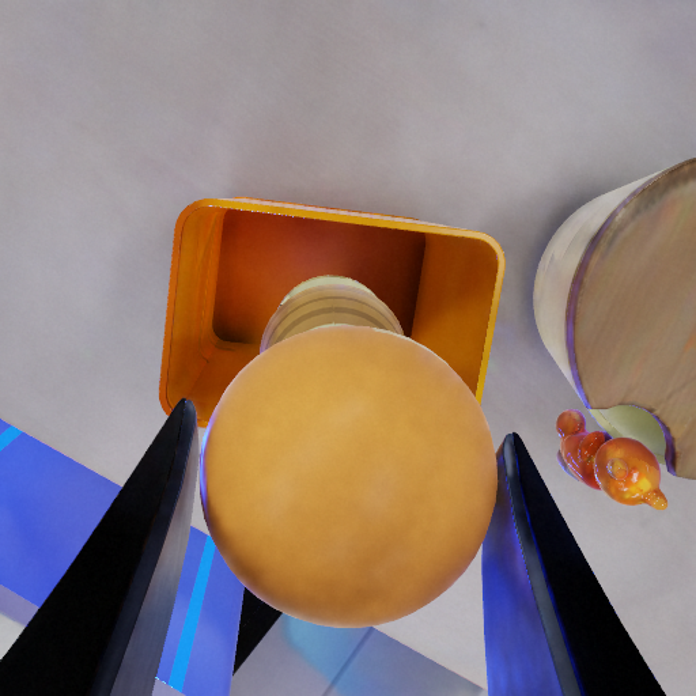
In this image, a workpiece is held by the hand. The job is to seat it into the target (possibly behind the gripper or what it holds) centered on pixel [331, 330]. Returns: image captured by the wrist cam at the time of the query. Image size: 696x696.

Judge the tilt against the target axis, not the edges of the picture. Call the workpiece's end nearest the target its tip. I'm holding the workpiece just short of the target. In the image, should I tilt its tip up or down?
Down

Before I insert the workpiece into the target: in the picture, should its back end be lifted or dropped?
Lifted

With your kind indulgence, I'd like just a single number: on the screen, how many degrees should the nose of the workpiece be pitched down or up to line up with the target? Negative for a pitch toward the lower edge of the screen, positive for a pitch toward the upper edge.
-5°
